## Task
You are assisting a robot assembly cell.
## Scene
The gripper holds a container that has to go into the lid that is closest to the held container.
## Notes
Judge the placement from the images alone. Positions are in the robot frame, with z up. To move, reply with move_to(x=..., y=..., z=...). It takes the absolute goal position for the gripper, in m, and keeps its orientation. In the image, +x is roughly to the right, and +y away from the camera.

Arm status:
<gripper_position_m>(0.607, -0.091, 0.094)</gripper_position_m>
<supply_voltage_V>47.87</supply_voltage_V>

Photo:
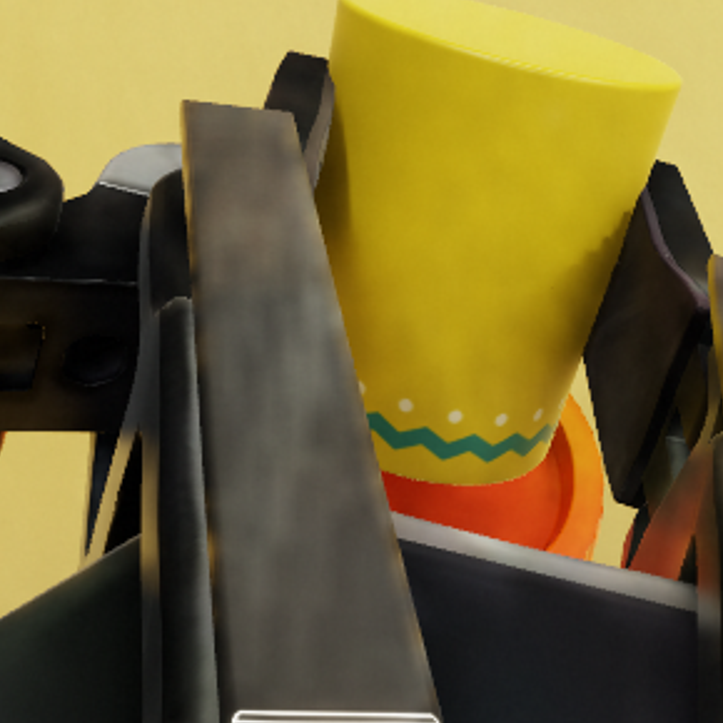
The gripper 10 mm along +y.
move_to(x=0.607, y=-0.081, z=0.094)
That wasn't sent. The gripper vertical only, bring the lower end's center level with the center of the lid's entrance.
move_to(x=0.607, y=-0.091, z=0.080)
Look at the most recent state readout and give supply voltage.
47.87 V
